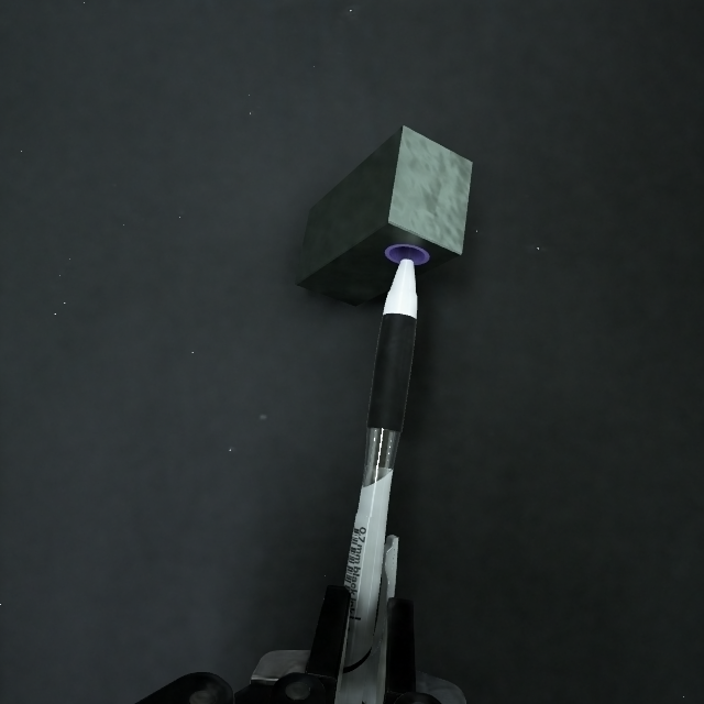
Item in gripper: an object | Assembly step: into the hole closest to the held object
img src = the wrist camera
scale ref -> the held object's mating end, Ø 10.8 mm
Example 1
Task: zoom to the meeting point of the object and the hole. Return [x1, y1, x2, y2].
[290, 190, 480, 380]
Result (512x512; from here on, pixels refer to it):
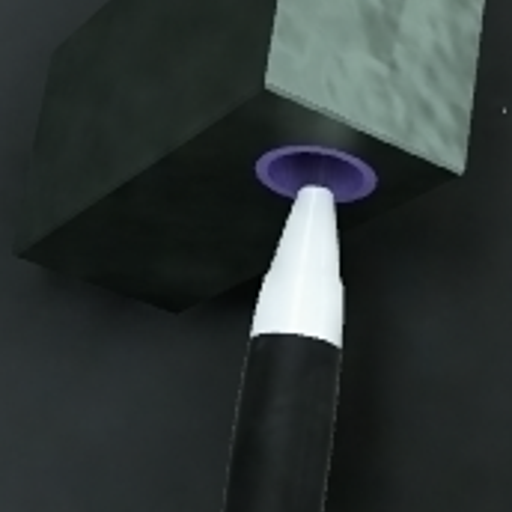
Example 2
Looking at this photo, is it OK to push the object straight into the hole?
Not yet. Tilt the object's tail end 5.3° to the near side, pivoting on its leading end. Move the object 2.2 mm to the far side. Then guide it straight in.
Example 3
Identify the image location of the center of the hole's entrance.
(315, 175)
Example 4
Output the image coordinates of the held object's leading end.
(316, 191)
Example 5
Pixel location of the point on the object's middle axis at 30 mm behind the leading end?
(281, 443)
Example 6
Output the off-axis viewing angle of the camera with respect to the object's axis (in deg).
69.3°
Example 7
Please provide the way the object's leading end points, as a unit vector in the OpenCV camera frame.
[0.15, -0.97, 0.19]
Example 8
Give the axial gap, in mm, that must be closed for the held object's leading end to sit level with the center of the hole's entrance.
3.2 mm
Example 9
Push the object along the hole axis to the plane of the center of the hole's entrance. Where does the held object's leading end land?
(319, 167)
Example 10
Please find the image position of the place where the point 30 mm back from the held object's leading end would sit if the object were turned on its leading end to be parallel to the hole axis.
(281, 436)
